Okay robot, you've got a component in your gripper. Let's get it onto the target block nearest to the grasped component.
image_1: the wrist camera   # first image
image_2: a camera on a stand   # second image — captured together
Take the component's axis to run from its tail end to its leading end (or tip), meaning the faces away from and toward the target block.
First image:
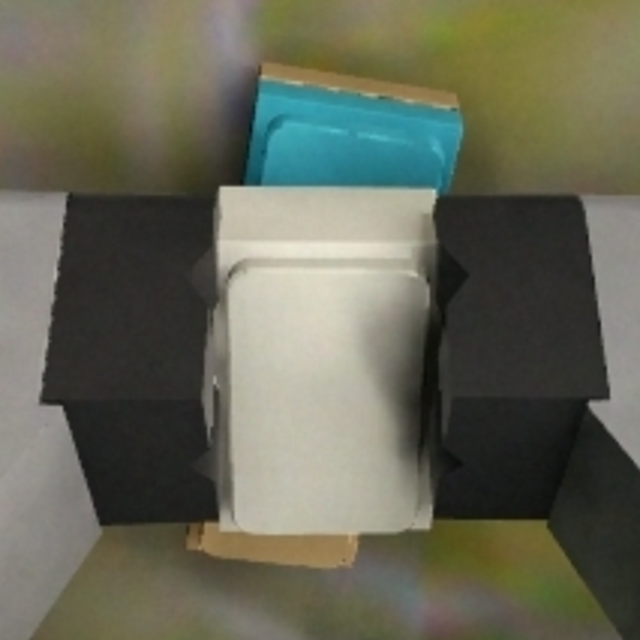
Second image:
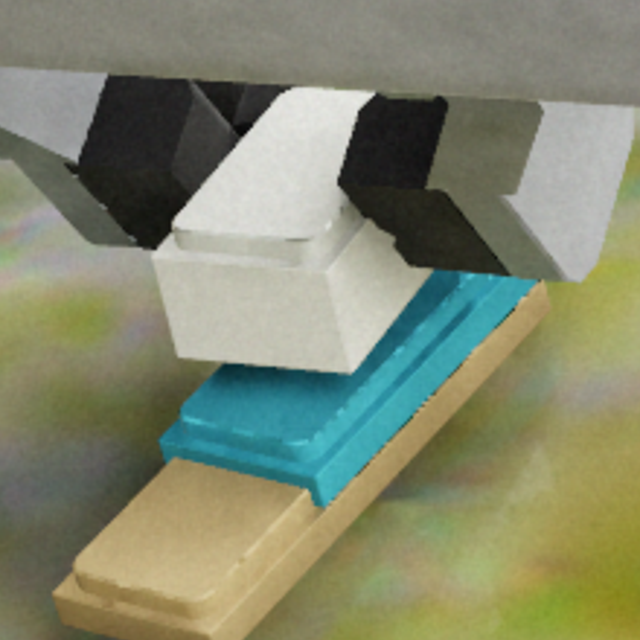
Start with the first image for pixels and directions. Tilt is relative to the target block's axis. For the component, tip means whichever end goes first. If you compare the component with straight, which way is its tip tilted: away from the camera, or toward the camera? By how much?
Away from the camera, 3.2 degrees
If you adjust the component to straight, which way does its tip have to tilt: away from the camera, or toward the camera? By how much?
Toward the camera, 3.2 degrees
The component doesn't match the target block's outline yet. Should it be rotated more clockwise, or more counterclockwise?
It should be rotated more clockwise.
